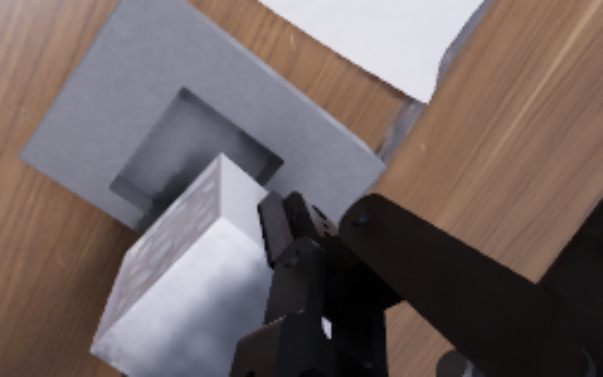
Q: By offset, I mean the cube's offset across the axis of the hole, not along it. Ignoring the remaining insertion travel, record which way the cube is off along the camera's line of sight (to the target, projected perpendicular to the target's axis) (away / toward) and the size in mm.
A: Away, 15 mm

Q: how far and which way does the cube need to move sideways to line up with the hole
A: 13 mm left

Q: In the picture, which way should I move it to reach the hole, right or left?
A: left

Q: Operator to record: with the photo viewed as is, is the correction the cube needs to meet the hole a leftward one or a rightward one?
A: Leftward

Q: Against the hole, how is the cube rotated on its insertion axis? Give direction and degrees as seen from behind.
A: Clockwise 5°

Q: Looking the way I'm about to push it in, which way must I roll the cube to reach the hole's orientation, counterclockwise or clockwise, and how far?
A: Counterclockwise, 5°.
